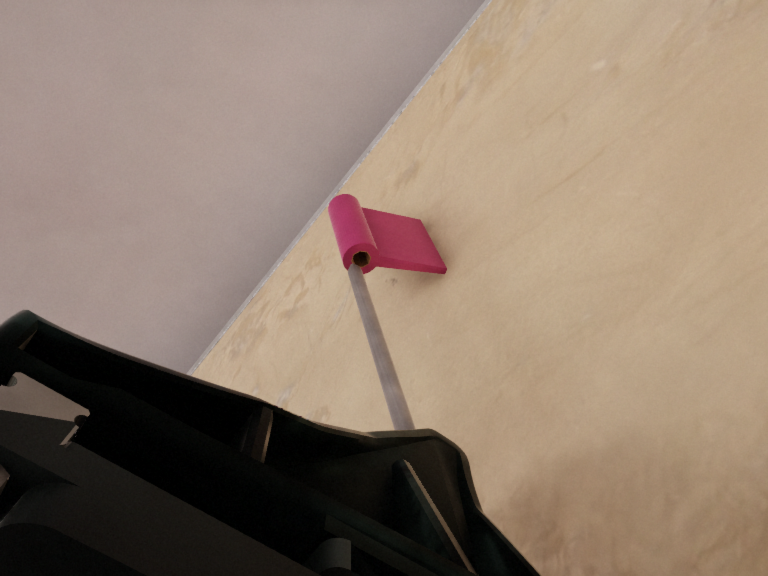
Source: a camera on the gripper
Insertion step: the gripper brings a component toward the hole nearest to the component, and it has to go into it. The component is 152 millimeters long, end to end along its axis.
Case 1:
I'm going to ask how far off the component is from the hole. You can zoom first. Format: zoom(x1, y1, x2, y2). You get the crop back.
zoom(290, 220, 390, 320)
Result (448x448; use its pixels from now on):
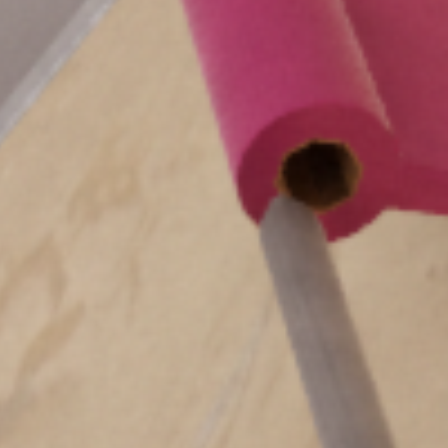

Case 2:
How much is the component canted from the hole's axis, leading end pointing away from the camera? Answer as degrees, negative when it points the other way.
4

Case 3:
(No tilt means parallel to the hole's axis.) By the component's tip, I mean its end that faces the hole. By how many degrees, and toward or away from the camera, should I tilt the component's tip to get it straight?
4 degrees, toward the camera.

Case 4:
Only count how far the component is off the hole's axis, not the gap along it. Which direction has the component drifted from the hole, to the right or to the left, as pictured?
It has drifted to the left.
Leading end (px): [280, 200]
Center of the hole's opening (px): [319, 175]
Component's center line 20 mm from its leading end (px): [311, 299]
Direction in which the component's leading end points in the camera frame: [-0.19, -0.51, 0.84]
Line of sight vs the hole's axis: 33°
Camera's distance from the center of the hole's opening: 28.5 cm
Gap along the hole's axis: 3.2 mm
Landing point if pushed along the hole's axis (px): [275, 184]
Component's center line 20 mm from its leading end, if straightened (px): [314, 310]
